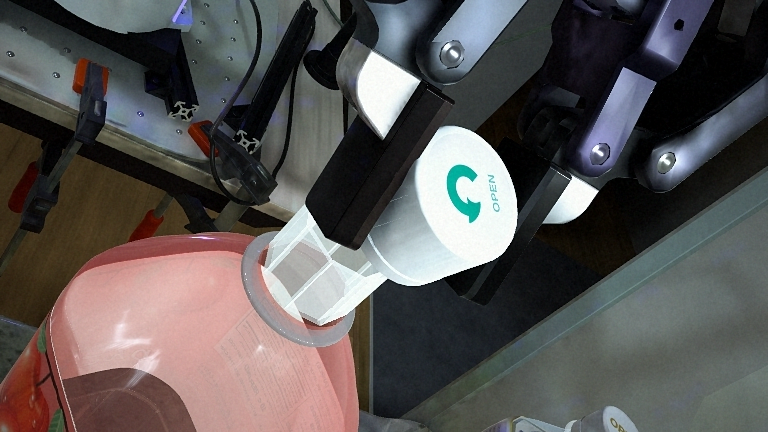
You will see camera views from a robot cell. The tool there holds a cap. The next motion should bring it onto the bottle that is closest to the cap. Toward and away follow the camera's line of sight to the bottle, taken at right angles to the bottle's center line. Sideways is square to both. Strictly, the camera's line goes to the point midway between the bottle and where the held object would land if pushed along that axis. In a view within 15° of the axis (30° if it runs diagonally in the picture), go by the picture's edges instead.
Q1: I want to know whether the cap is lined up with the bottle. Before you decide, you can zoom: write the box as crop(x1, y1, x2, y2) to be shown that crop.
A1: crop(250, 100, 530, 380)
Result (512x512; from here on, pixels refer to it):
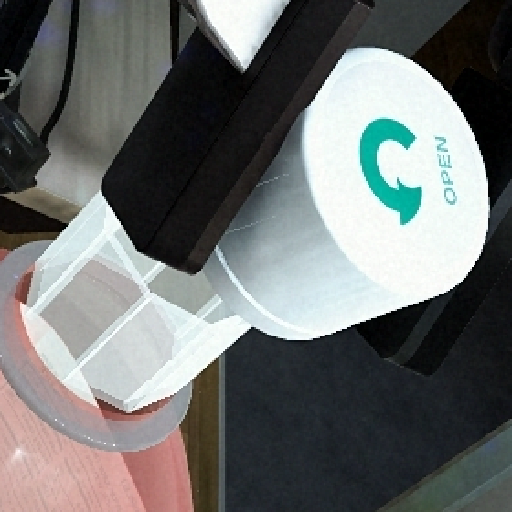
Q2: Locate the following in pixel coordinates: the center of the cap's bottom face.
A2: (280, 220)
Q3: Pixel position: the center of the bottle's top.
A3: (187, 246)
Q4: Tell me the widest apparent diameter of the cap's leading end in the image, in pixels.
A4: 245 px
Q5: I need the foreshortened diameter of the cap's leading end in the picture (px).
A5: 177 px
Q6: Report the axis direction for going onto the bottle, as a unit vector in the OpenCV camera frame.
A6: [-0.60, 0.57, 0.55]
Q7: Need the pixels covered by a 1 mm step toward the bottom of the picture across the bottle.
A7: 7.8
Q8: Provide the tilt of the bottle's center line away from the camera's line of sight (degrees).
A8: 53°
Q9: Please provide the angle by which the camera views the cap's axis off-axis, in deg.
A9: 43°
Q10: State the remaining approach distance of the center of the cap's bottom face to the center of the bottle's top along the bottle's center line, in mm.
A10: 8 mm
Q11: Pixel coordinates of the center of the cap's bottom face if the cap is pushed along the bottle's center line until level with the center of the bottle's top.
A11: (241, 256)
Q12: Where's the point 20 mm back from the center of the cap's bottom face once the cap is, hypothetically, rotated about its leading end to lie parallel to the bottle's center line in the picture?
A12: (382, 125)
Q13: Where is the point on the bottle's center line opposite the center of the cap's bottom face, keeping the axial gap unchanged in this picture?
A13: (226, 208)
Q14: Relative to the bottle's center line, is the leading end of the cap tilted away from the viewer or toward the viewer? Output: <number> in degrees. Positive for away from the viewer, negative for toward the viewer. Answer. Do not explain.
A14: 16
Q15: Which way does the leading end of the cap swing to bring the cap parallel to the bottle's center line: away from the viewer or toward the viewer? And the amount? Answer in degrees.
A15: Toward, 16°
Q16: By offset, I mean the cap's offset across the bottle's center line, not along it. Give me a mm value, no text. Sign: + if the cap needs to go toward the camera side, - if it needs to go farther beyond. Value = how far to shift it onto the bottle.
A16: 7
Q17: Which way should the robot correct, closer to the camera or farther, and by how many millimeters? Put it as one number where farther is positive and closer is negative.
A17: -7 mm
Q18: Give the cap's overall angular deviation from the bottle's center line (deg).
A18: 21°
